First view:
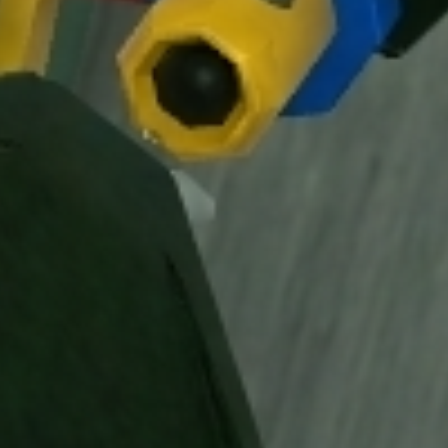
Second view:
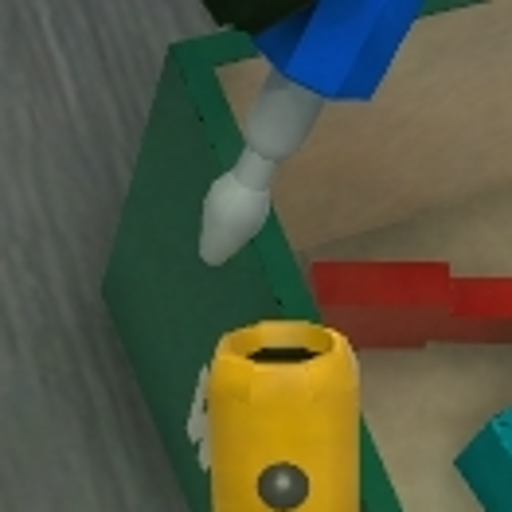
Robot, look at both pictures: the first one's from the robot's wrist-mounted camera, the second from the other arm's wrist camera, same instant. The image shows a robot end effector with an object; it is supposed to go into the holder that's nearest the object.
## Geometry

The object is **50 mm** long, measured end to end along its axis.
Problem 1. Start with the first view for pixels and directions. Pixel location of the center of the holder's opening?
[189, 91]

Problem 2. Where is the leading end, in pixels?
[205, 210]

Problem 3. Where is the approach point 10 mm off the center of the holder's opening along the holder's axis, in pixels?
[146, 150]

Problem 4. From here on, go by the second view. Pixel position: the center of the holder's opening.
[283, 344]

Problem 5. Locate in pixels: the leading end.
[209, 260]

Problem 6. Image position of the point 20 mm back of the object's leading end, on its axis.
[330, 24]

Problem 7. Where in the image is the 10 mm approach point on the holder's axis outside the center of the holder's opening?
[276, 210]

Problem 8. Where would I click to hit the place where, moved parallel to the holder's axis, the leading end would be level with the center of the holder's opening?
[214, 330]

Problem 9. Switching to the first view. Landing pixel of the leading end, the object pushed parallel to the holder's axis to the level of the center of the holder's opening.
[227, 176]

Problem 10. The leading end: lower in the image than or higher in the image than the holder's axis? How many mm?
Lower, 6 mm

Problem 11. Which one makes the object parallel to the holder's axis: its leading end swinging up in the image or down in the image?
Up

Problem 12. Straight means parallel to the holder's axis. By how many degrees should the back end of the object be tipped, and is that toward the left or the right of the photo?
18°, toward the right.

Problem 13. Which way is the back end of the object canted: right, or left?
It's canted left.
